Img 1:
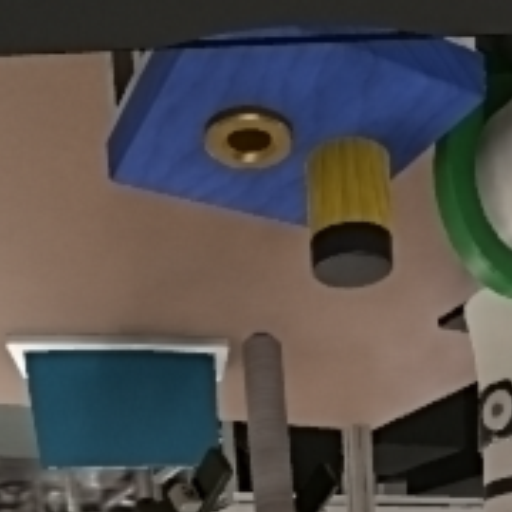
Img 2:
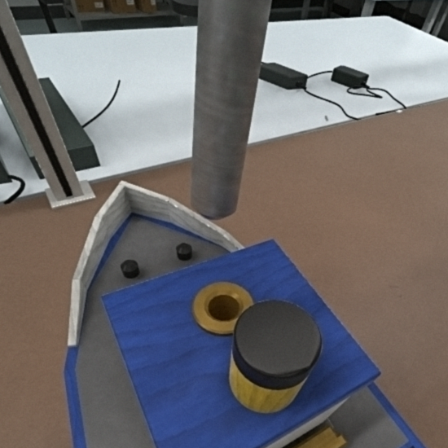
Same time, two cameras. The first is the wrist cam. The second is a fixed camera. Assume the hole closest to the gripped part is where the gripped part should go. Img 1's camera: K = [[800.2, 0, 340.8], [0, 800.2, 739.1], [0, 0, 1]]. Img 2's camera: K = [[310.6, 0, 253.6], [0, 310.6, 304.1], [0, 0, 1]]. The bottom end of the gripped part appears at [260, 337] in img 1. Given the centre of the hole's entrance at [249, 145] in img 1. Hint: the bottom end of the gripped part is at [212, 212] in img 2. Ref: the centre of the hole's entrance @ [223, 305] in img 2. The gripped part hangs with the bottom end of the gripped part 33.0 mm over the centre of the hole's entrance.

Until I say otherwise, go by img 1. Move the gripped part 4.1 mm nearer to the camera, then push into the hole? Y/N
No. Tilt the gripped part's rear end 8° further from the camera, pivoting on its leading end. Then make that move, and push it straight in.
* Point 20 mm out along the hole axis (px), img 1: [256, 258]
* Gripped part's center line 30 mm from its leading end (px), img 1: [272, 485]
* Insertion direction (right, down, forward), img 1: [-0.05, -0.99, -0.15]
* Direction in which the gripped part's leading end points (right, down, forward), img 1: [-0.08, -1.00, 0.00]
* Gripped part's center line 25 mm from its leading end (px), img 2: [232, 27]
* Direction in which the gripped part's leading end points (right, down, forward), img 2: [-0.19, 0.65, 0.73]
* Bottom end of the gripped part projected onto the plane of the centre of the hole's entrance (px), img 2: [213, 314]
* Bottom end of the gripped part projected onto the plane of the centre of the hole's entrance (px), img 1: [249, 157]
